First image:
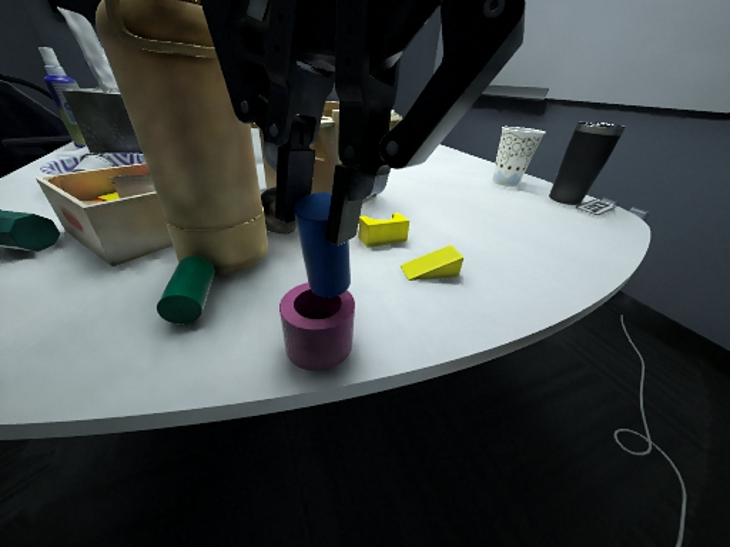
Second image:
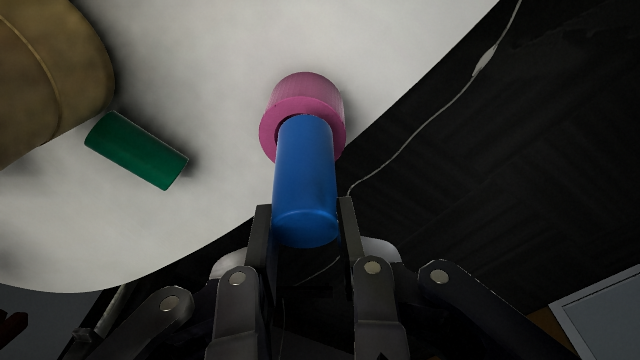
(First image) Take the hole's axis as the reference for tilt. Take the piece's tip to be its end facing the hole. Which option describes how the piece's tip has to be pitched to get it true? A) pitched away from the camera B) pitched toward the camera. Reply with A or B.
B
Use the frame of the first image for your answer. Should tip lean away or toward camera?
toward
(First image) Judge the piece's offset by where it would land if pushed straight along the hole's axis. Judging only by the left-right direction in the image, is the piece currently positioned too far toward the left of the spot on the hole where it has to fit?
No
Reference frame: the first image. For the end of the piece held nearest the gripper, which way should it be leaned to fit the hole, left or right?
right
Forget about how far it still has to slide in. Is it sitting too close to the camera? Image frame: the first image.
No
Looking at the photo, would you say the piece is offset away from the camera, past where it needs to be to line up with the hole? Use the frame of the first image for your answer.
Yes
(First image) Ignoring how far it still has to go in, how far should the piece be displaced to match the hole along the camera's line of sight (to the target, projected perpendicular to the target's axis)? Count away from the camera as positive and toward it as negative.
-5.7 mm
